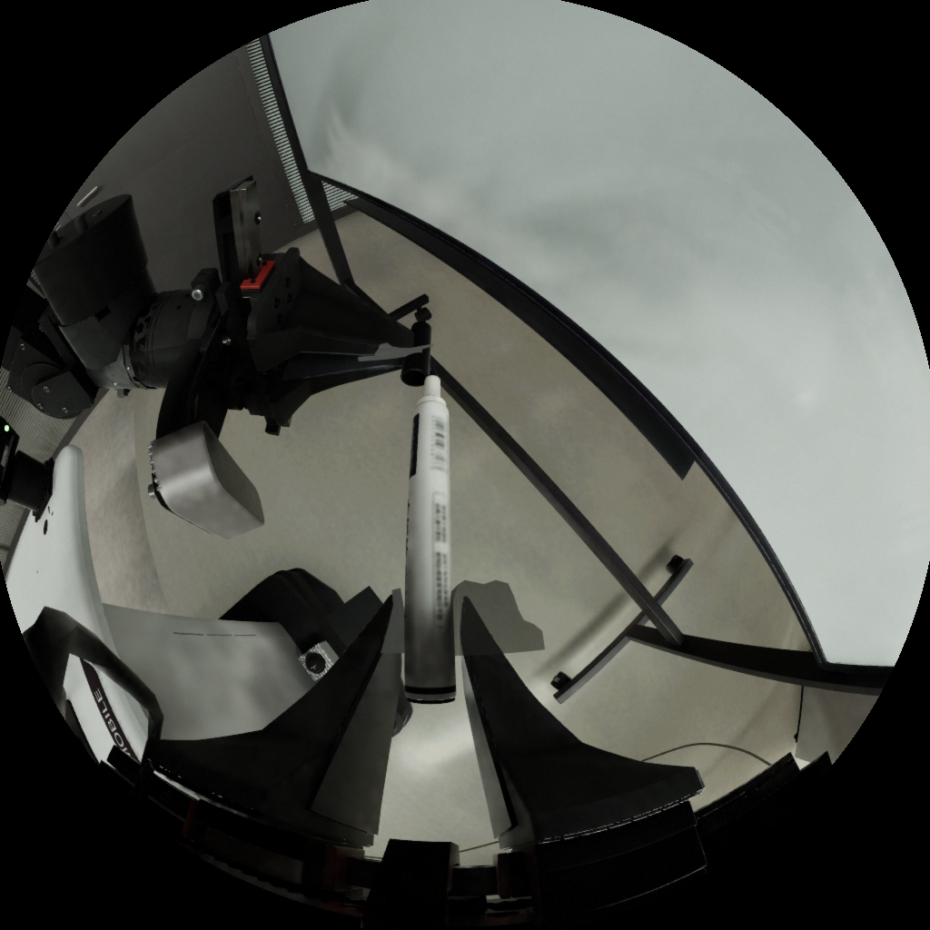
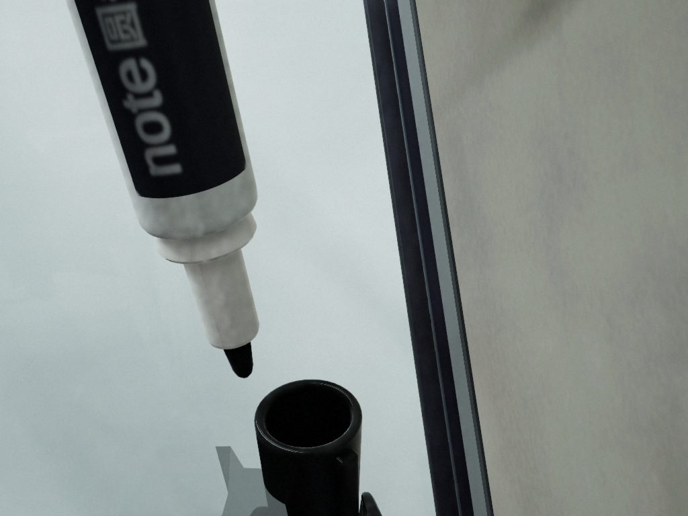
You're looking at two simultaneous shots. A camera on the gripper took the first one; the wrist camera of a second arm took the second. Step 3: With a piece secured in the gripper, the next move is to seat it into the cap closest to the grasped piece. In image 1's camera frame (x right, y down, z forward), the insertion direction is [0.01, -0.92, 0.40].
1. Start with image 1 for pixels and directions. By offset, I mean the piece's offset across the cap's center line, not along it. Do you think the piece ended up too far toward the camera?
Yes
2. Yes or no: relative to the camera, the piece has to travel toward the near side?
No
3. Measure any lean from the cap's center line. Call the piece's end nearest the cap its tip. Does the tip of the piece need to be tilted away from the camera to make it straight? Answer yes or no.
no
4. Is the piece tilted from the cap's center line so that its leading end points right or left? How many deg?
1° left
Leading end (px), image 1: (432, 369)
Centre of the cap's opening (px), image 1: (414, 378)
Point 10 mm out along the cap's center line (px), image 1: (412, 394)
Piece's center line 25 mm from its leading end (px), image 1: (431, 409)
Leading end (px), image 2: (245, 376)
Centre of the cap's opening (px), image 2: (308, 413)
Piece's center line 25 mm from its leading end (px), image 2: (202, 220)
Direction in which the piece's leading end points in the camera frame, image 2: [0.15, 0.85, 0.50]
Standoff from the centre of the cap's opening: 0.1 mm
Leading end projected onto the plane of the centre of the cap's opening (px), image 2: (245, 376)
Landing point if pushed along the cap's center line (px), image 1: (432, 369)
